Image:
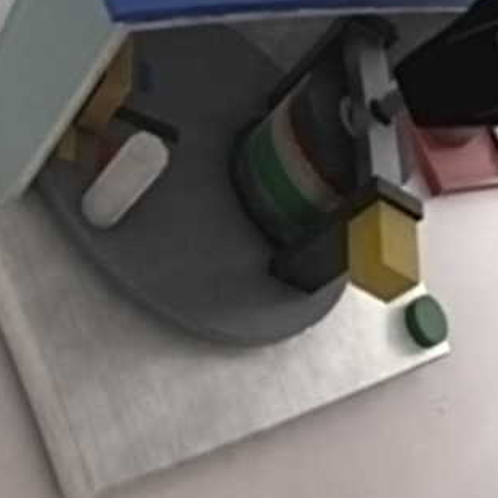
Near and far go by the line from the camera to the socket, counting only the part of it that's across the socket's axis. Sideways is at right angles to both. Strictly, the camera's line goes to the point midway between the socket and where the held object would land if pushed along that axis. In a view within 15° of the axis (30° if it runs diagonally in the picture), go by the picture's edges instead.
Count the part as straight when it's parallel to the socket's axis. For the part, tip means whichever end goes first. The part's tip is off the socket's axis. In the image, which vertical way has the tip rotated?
Up
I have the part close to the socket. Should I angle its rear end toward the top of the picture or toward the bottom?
Top
